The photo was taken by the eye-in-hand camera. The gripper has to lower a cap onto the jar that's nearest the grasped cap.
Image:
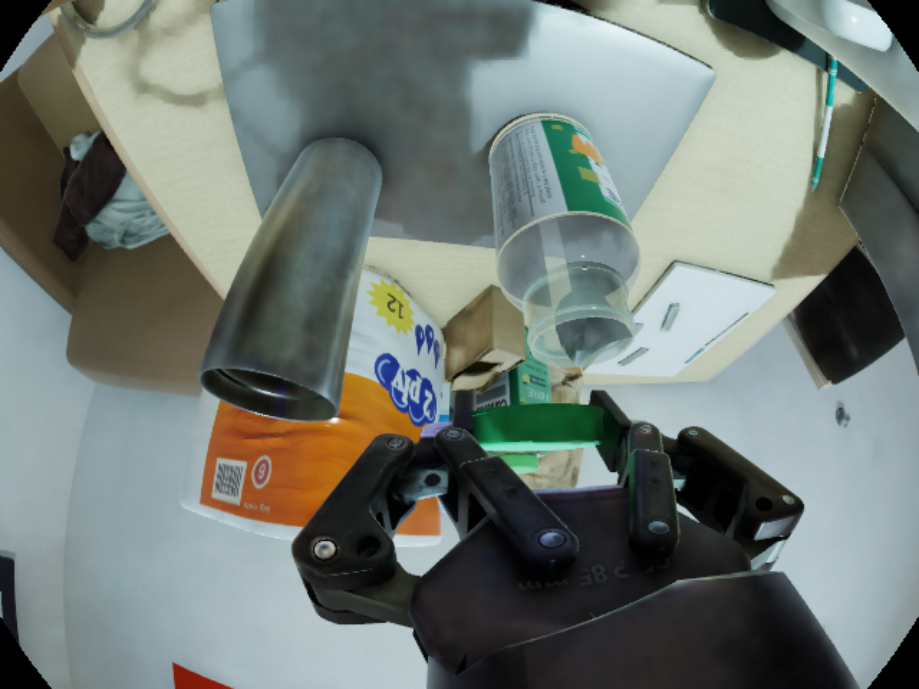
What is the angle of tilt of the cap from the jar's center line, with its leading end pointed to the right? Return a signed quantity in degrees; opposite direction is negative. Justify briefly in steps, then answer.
Leading end at (535, 415)
10 mm back along its center line: (535, 438)
If it were straight, that would be at (536, 437)
The difference has a component of 1.0 px to the left
At about 2.32 px/mm, that's 1.0 / 2.32 = 0.4 mm
Its back end leans asin(0.4 / 10) = 2° that way, so its leading end points to the right
Answer: 2
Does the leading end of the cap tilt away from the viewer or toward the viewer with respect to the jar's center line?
toward
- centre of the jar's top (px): (583, 345)
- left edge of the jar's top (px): (530, 351)
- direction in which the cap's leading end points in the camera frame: [0.02, -0.94, 0.34]
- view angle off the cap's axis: 82°
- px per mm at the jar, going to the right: 2.0
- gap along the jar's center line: 34.4 mm
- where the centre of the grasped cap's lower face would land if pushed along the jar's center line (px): (530, 346)
